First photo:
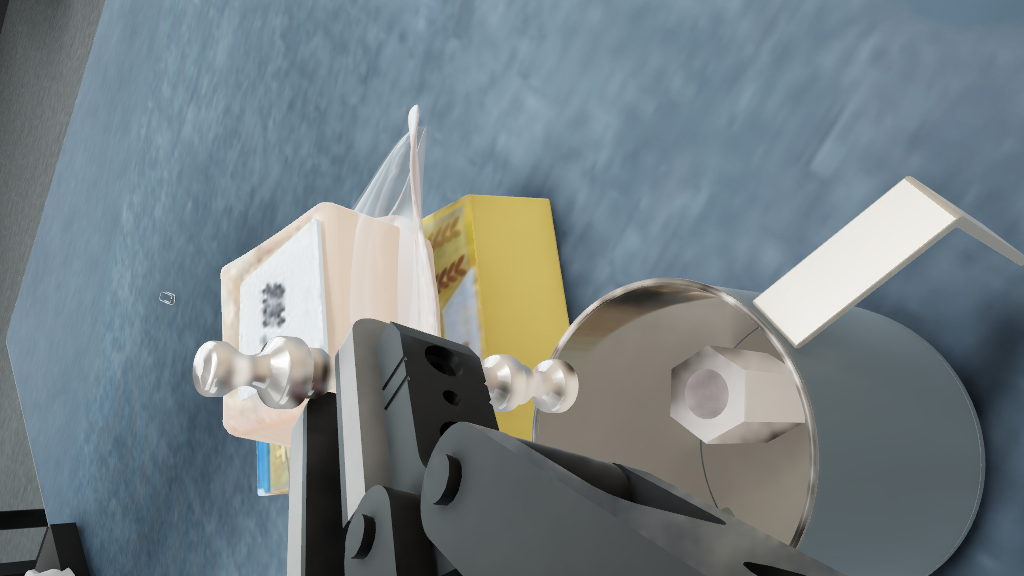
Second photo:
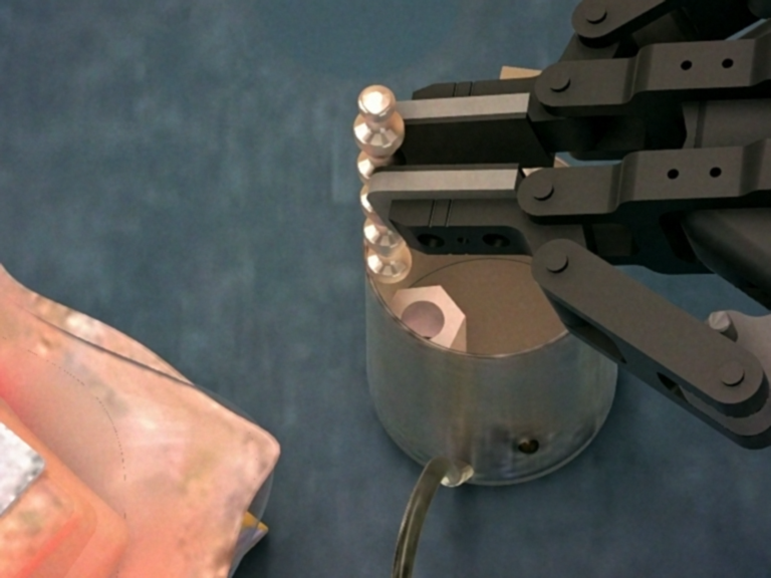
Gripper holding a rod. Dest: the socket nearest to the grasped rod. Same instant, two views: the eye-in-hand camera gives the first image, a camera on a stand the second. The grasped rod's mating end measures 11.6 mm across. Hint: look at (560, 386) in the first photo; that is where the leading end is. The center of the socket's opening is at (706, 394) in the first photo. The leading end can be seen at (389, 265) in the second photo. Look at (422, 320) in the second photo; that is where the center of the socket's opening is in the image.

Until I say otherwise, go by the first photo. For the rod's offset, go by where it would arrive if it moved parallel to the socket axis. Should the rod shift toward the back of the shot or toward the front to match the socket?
Toward the front
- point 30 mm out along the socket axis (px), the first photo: (634, 389)
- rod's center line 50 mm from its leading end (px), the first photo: (369, 376)
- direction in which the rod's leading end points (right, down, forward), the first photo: [0.71, 0.12, 0.70]
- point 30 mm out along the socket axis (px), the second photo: (419, 271)
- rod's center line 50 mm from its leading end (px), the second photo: (381, 167)
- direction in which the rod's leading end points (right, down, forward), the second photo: [0.04, 0.45, 0.89]
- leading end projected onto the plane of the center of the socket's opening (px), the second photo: (396, 338)
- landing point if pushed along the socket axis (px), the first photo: (674, 393)

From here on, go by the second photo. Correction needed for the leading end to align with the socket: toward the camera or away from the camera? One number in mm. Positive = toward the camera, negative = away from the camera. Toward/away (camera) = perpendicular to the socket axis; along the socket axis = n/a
-4.9
